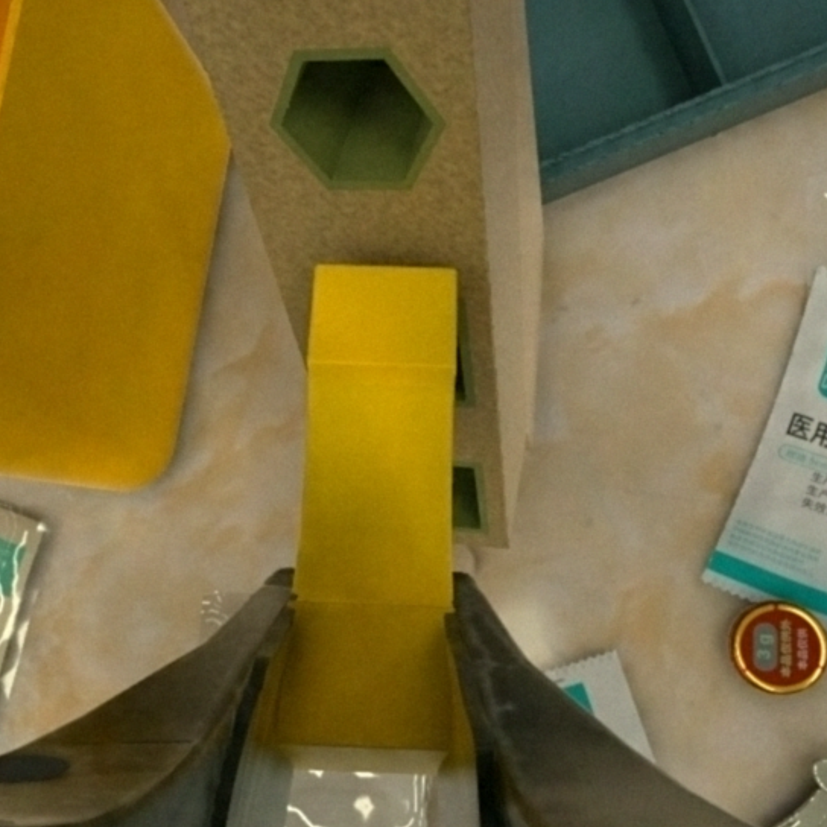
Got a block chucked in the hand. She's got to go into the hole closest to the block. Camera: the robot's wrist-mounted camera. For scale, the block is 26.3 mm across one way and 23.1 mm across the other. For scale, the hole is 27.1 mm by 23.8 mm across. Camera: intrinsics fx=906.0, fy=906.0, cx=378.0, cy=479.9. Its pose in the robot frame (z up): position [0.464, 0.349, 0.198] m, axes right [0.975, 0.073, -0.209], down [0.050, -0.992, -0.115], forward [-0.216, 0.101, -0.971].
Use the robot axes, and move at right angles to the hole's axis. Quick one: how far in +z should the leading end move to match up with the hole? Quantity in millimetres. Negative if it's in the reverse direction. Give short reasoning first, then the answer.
Move right ≈ 4.8 mm, along [0.95, -0.18, -0.26]
Move away from the camera ≈ 17.1 mm, along [-0.31, -0.43, -0.85]
z: 4.8 × -0.26 + 17.1 × -0.85 = -15.8 mm
Answer: -15.8

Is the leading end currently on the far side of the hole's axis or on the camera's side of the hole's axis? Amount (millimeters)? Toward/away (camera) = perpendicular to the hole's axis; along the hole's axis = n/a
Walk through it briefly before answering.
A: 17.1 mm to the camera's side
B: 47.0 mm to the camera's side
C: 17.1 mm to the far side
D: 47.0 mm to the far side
Leading end at (385, 311), hole at (400, 353)
Gap along the axis ≈ 5.9 mm
Pushed straight in, it lands at (392, 287)
Its miss has a component of 61.5 px towards the camera
Scale that way ≈ 3.6 px/mm
Offset = 61.5 / 3.6 = 17.1 mm
Answer: A

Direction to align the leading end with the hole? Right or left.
Right

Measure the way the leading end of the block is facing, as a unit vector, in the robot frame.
[-0.10, 0.95, -0.31]

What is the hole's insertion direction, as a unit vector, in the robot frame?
[0.05, 0.89, -0.46]

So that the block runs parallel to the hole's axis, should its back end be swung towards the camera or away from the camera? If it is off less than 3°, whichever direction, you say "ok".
Towards

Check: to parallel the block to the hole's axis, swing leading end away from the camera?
Yes

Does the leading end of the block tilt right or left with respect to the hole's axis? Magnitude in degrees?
Left, 11°

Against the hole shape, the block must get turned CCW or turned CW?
CCW

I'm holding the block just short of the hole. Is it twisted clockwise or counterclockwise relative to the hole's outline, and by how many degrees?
Clockwise, 10 degrees.
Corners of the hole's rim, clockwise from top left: (329, 301), (455, 306), (466, 401), (354, 393)
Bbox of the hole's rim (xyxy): [329, 301, 466, 401]
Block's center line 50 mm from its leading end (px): (373, 582)
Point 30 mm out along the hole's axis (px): (368, 479)
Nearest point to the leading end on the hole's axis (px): (394, 376)
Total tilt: 12°
